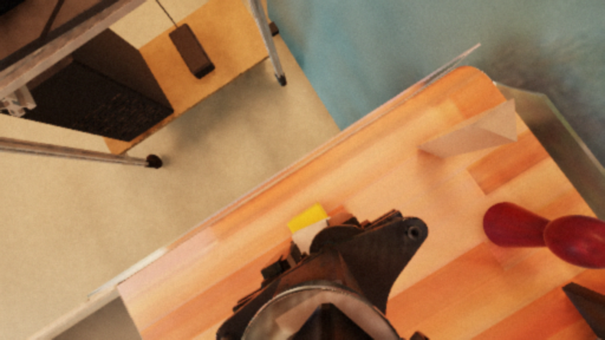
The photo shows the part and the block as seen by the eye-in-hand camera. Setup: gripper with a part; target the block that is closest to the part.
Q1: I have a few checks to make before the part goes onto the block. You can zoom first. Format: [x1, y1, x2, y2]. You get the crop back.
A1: [270, 180, 390, 300]
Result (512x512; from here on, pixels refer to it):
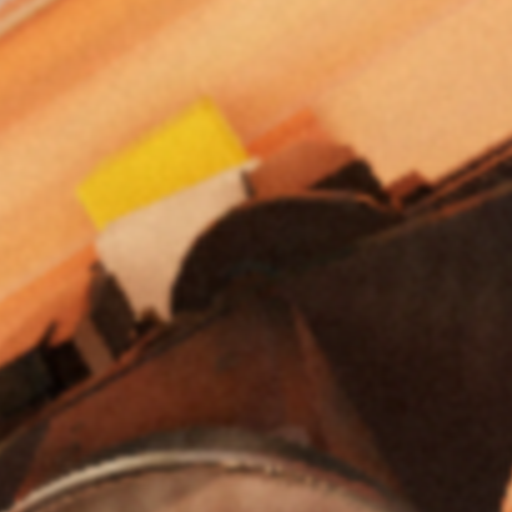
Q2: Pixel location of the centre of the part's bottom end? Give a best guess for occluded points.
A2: [216, 268]
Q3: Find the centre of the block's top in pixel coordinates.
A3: [183, 215]
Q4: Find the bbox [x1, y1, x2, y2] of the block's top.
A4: [71, 102, 296, 330]
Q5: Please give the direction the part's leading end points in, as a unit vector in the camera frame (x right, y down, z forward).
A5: [0.10, 0.08, 0.99]
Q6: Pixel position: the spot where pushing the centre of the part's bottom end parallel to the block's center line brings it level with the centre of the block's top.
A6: [216, 255]
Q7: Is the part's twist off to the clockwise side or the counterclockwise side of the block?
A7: clockwise
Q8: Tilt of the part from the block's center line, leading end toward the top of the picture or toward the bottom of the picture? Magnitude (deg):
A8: Can't tell exactly from this view: somewhere between 14° up and 23° down. I'd look again from closer, or from another side.
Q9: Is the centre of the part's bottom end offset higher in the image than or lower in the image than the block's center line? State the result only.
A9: lower
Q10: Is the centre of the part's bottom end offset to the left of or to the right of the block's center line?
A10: right
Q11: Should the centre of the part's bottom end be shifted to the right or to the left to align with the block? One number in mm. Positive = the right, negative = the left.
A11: -6.0
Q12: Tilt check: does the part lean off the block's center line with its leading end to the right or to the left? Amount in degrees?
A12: Can't tell exactly from this view: probably between 21° left and 16° right. I'd look again from closer, or from another side.
